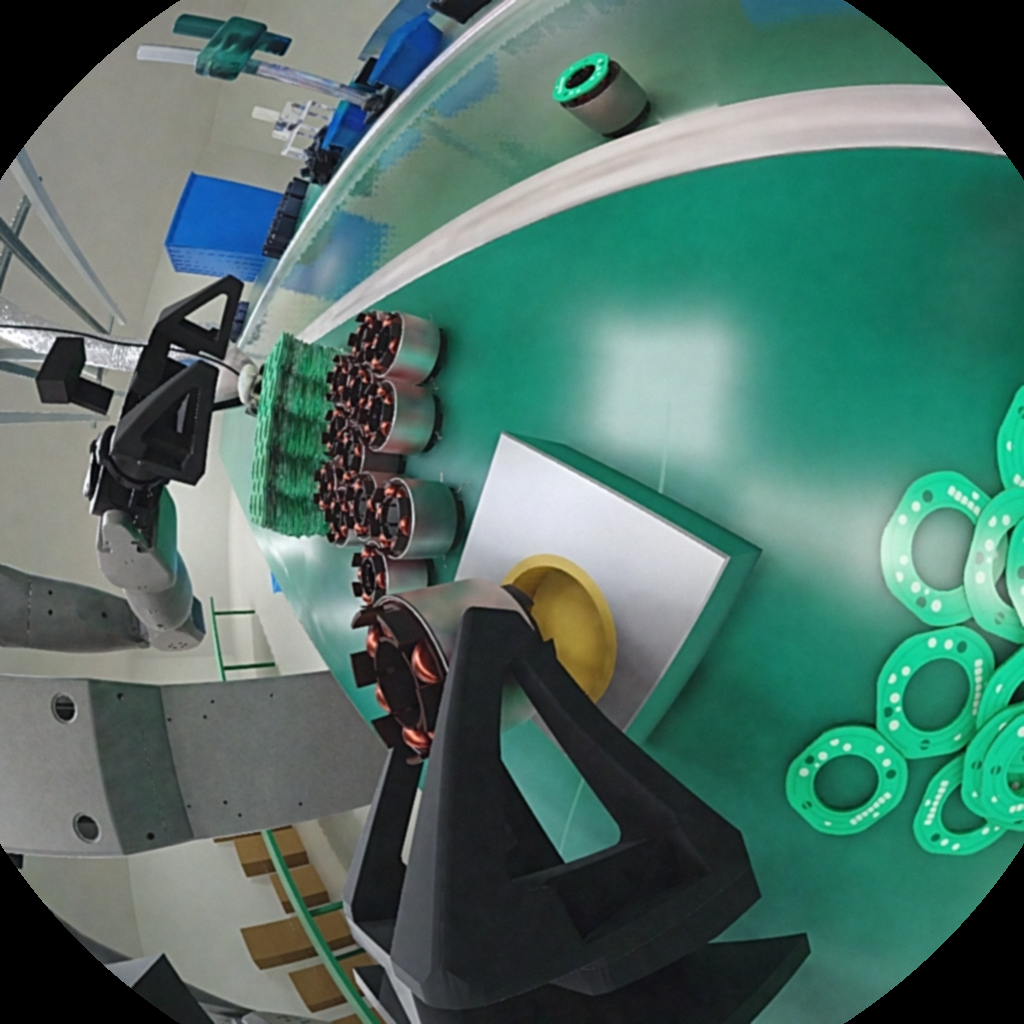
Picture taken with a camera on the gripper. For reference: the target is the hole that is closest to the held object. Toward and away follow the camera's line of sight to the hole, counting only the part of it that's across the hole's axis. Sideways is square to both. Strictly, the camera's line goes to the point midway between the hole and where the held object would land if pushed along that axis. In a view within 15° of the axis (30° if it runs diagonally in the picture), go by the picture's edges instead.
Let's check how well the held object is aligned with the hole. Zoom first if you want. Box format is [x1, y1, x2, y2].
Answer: [320, 440, 730, 850]
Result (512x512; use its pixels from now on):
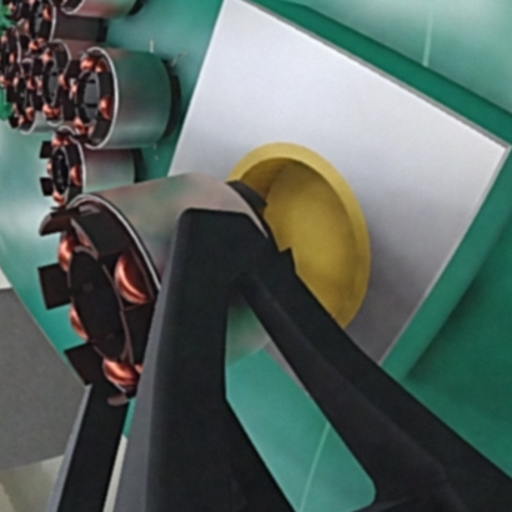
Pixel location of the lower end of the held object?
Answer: [232, 258]
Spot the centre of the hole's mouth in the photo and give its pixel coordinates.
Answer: [283, 245]
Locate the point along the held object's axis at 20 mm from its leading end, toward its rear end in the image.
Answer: [163, 283]
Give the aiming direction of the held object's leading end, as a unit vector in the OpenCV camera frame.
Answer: [0.73, -0.07, 0.68]
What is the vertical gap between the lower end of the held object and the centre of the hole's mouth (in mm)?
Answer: 21
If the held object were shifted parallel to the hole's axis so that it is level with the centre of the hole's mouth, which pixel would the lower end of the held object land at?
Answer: [291, 243]
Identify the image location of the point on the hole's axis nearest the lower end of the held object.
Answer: [223, 260]
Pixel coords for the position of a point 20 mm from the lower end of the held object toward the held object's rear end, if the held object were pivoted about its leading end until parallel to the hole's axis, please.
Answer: [162, 274]
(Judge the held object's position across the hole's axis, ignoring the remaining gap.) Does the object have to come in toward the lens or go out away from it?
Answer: out
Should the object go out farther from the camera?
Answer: Yes
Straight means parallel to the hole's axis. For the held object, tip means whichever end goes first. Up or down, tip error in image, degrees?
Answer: Up 5.6°
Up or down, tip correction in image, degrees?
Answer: Down 5.6°
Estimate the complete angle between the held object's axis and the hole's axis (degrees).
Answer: 5.8
